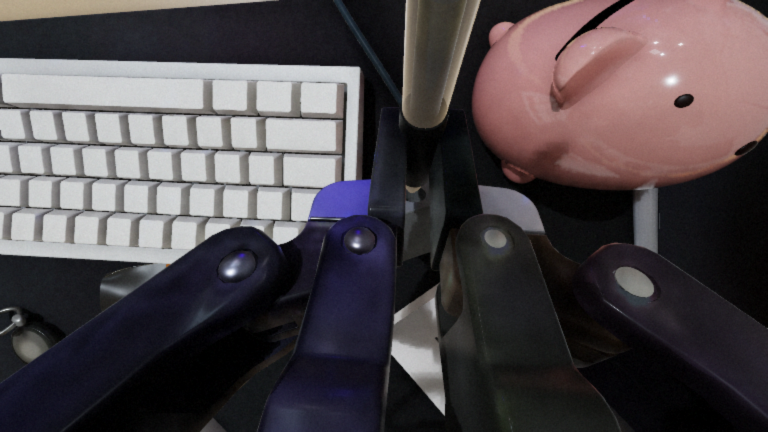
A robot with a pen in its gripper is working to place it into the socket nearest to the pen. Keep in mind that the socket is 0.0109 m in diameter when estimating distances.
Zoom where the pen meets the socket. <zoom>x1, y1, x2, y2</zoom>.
<zoom>340, 90, 490, 240</zoom>
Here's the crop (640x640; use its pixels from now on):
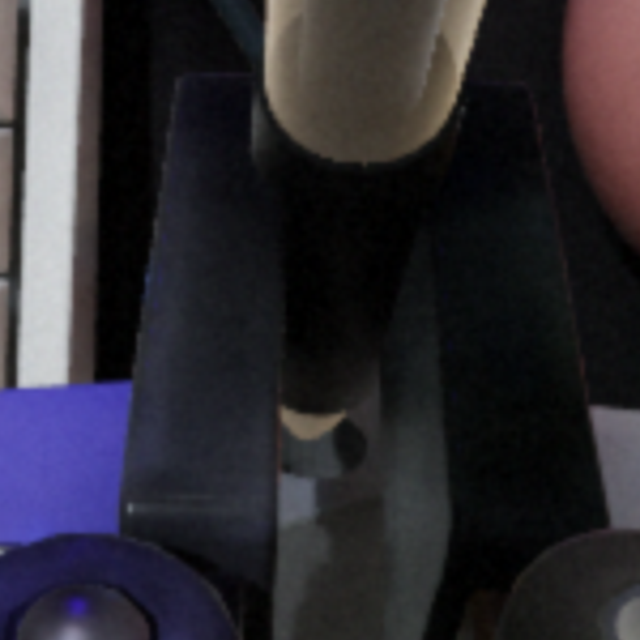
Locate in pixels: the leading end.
[307, 420]
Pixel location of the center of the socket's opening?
[312, 442]
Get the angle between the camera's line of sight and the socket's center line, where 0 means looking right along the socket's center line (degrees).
51°
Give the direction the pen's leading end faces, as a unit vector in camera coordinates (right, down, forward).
[0.05, 0.22, 0.97]
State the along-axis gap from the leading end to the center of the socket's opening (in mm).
5.5 mm
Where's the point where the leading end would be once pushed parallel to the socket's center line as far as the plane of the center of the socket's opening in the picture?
[302, 464]
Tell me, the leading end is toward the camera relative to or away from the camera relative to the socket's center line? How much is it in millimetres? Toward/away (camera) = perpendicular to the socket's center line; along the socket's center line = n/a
Toward, 3.5 mm
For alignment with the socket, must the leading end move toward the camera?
No
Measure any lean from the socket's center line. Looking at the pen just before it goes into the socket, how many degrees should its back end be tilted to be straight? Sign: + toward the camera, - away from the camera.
-33°
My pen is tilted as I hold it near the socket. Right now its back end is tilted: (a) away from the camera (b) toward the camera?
b
